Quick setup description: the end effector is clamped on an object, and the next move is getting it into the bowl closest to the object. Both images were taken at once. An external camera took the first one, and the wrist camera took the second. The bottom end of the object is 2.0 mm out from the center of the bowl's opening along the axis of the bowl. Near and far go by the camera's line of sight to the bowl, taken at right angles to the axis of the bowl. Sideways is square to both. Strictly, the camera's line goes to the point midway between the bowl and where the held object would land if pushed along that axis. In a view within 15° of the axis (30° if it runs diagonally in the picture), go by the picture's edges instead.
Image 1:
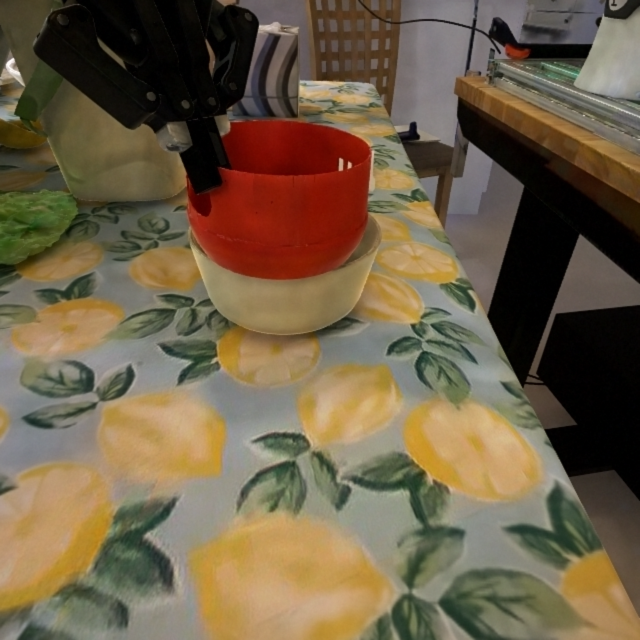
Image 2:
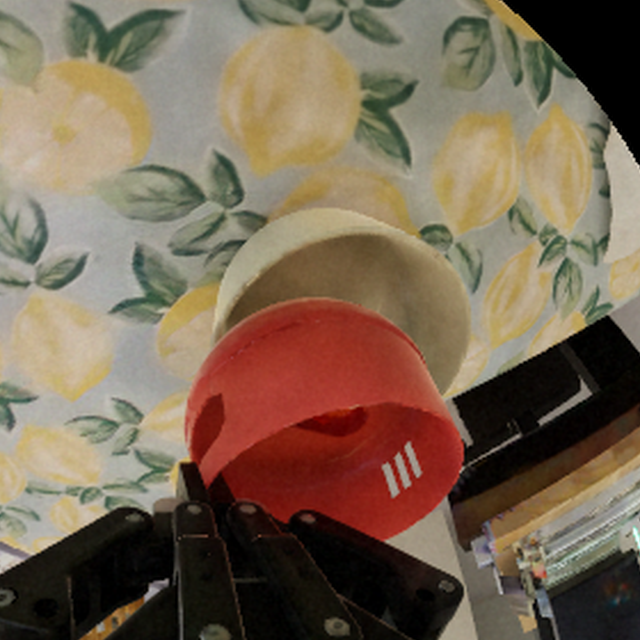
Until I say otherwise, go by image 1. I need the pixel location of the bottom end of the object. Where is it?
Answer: [278, 242]

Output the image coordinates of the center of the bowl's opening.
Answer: [286, 227]

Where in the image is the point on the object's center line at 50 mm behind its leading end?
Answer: [278, 173]

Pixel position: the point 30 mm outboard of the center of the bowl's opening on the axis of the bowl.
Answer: [285, 189]

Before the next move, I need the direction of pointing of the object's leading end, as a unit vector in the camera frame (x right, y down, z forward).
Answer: [-0.05, 0.82, 0.57]

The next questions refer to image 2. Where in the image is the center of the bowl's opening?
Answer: [350, 363]

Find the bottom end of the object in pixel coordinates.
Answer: [299, 386]

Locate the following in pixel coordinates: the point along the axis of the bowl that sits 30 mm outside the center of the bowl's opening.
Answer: [371, 406]

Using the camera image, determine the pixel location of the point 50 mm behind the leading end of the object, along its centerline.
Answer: [325, 467]

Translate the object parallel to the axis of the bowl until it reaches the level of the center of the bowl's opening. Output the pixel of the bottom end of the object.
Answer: [298, 384]

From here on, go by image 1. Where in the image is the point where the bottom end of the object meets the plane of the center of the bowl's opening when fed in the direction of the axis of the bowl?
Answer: [278, 244]

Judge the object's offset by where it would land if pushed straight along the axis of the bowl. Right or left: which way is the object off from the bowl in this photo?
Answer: It's off to the left.

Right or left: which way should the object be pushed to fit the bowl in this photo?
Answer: It should be pushed to the right.

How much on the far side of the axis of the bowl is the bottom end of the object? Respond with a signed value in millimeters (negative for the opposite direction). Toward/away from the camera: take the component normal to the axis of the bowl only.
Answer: -29

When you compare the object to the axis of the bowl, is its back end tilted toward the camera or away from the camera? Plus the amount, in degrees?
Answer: 0°
